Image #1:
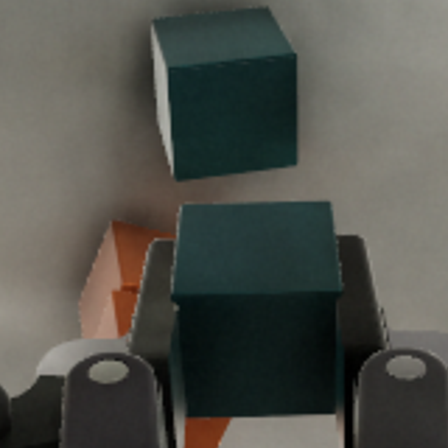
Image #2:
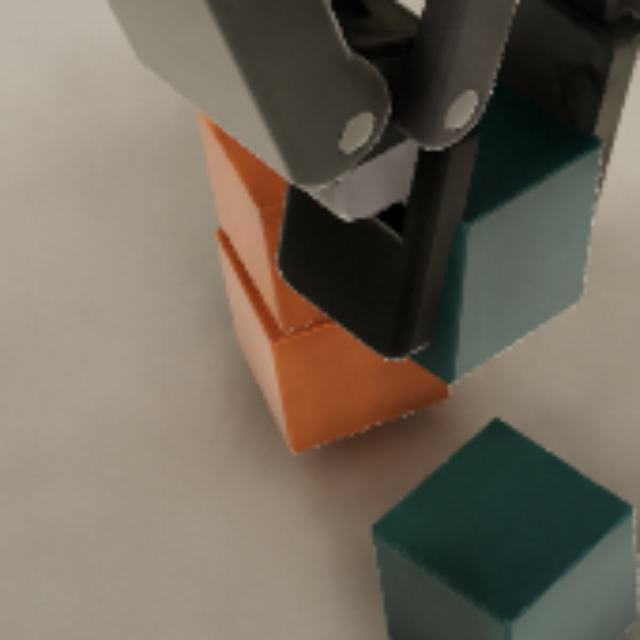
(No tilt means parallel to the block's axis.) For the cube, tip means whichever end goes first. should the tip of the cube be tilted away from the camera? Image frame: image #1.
no

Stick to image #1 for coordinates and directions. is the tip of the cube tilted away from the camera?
yes

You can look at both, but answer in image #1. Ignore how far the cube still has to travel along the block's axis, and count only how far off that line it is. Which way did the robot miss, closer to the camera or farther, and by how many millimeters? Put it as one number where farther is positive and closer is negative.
+8.2 mm

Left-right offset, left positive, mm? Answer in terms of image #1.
5.7 mm

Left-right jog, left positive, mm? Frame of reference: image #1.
-5.7 mm

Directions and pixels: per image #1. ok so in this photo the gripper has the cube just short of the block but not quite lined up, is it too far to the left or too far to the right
too far to the left

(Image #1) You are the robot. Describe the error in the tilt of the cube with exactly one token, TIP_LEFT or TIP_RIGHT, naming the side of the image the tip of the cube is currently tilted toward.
TIP_RIGHT

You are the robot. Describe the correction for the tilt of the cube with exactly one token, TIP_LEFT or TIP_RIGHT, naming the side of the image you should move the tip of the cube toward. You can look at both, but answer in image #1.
TIP_LEFT

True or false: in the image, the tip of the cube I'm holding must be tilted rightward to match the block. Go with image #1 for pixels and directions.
False
